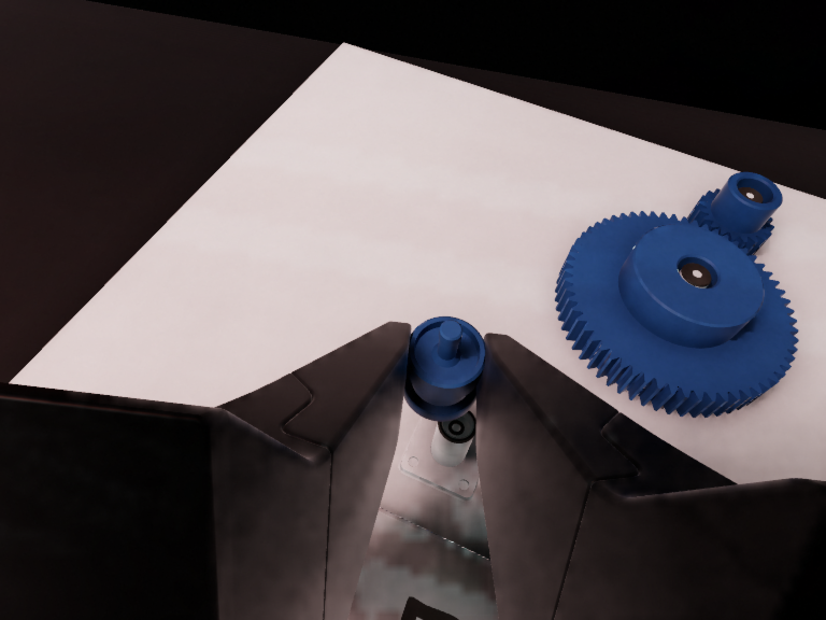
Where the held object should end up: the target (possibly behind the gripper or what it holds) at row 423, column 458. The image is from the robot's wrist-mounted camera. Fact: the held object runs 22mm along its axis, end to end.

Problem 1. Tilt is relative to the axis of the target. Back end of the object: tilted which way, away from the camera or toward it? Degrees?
Toward the camera, 4°
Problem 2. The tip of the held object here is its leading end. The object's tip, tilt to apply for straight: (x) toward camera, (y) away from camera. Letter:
x
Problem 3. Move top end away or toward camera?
away
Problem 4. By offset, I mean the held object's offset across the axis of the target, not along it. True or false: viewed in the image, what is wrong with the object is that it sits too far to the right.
False
